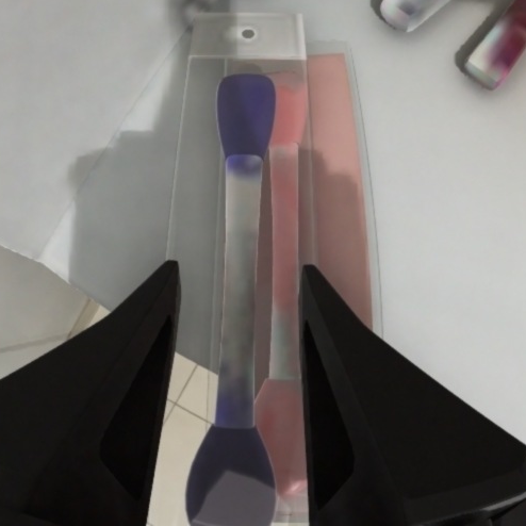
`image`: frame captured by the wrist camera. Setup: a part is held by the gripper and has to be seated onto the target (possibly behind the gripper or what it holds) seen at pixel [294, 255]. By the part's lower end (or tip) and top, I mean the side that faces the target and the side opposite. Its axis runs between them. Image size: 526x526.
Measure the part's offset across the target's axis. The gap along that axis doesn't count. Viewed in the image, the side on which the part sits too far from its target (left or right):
Left
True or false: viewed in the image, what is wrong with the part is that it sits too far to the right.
False
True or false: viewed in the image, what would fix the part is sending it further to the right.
True
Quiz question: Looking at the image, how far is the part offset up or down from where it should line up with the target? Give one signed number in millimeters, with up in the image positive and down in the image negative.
-1 mm
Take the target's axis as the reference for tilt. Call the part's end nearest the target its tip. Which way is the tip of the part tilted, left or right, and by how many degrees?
Left, 8 degrees
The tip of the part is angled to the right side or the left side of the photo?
It is angled to the left side.
